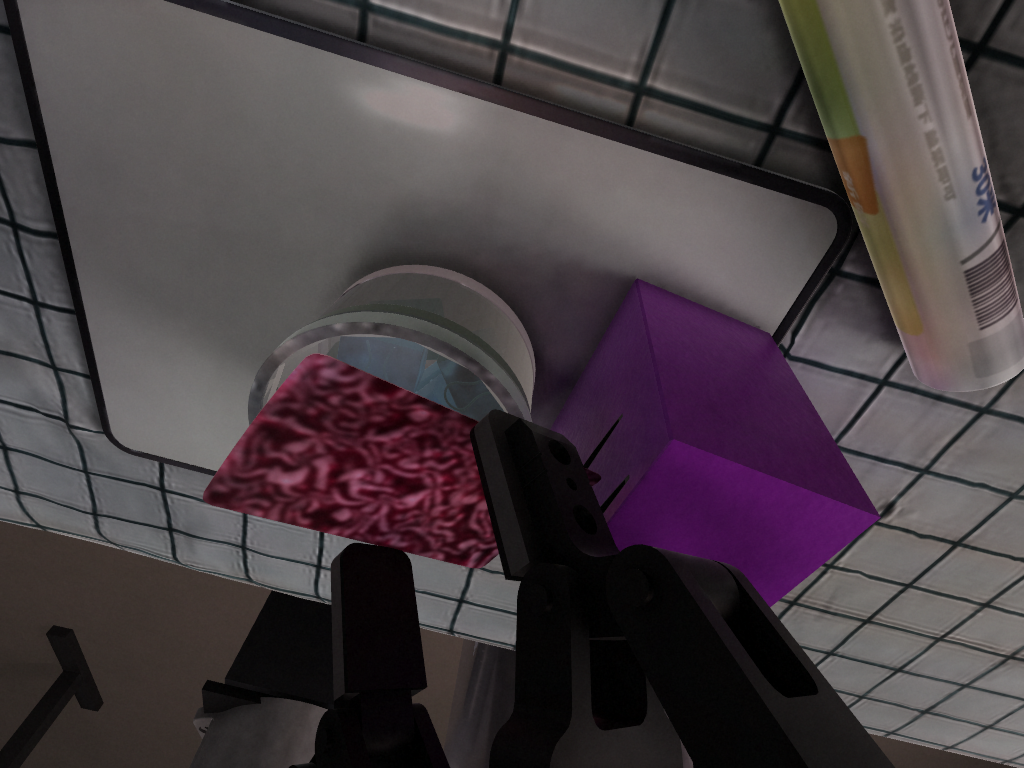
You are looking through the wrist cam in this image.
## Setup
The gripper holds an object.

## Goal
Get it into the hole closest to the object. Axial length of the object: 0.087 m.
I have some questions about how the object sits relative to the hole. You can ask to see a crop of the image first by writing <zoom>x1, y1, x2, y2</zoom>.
<zoom>110, 188, 690, 768</zoom>
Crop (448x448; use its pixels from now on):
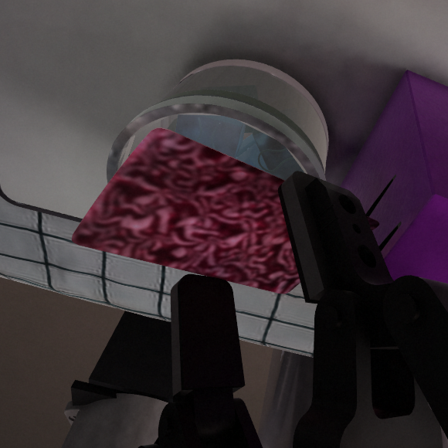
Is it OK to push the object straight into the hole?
No. Swing the object's back end 27° away from the camera, pivoting on its leading end. Then guide it straight in.
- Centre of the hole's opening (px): (362, 271)
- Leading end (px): (330, 260)
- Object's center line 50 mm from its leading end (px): (221, 223)
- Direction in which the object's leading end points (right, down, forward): [0.74, 0.39, 0.55]
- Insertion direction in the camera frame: [0.93, 0.35, 0.13]
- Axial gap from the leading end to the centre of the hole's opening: 13.7 mm
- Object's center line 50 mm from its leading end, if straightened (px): (208, 218)
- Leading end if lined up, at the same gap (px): (330, 260)
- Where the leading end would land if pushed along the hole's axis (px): (362, 271)
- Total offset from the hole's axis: 0.4 mm
